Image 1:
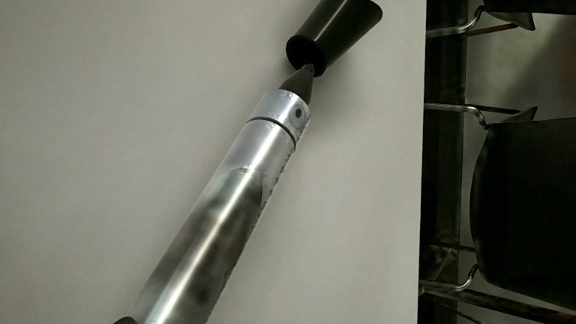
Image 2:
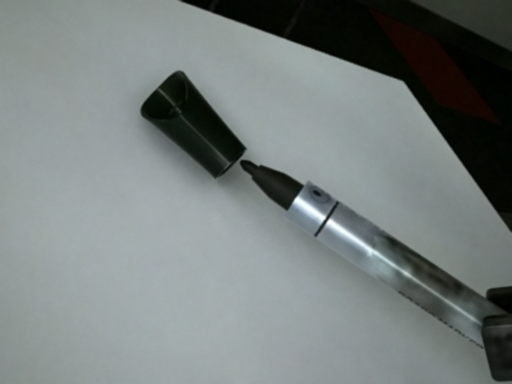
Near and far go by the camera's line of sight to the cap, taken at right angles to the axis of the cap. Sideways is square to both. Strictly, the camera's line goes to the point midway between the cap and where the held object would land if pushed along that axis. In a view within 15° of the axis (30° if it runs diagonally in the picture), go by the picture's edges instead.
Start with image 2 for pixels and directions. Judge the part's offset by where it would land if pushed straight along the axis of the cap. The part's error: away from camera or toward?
Away from the camera.
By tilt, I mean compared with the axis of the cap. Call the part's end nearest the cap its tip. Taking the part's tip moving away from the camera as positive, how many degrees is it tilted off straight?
2.8°
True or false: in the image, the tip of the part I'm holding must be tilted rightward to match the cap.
True
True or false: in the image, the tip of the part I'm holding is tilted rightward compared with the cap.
False
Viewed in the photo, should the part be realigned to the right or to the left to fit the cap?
Left
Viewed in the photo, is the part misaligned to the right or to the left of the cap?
Right
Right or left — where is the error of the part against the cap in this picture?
Right
